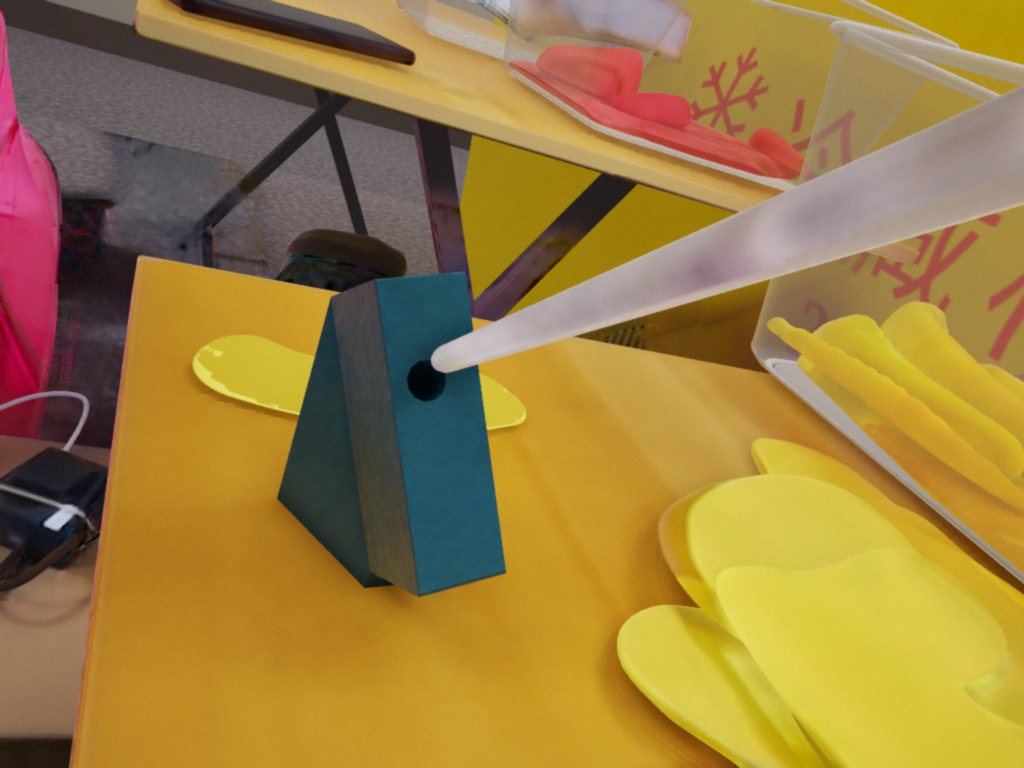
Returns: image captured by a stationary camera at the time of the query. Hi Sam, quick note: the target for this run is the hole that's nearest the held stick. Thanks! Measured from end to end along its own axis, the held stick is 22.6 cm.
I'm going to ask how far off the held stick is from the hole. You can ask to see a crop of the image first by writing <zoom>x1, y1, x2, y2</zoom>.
<zoom>370, 300, 520, 450</zoom>
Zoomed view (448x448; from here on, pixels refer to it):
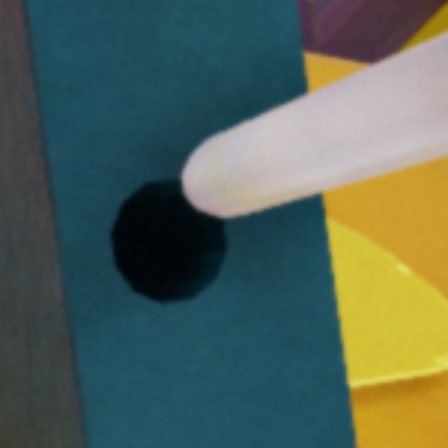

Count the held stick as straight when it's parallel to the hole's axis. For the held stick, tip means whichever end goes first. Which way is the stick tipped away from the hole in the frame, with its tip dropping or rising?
dropping

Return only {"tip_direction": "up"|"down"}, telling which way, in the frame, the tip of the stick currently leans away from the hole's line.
{"tip_direction": "down"}

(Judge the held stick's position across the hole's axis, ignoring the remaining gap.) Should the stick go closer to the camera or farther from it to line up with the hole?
Closer

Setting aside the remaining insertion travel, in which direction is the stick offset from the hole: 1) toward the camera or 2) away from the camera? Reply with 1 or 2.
2

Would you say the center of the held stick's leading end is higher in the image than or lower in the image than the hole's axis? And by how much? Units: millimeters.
higher, 3 mm

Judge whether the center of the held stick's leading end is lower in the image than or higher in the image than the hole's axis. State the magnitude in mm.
higher, 3 mm

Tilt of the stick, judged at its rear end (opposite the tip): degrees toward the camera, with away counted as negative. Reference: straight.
2.4°

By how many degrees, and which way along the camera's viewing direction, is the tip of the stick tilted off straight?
2.4° away from the camera

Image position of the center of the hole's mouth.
[169, 241]

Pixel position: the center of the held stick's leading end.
[207, 183]

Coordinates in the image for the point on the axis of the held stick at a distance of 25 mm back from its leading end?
[374, 121]

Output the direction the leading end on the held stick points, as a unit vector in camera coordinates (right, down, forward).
[-0.42, 0.10, 0.90]

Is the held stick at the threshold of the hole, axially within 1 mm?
yes

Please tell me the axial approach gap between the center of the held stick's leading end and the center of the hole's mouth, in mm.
1 mm

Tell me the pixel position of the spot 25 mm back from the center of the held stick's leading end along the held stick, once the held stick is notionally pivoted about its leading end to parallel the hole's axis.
[397, 160]

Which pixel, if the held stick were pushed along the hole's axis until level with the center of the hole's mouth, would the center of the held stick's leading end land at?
[204, 184]
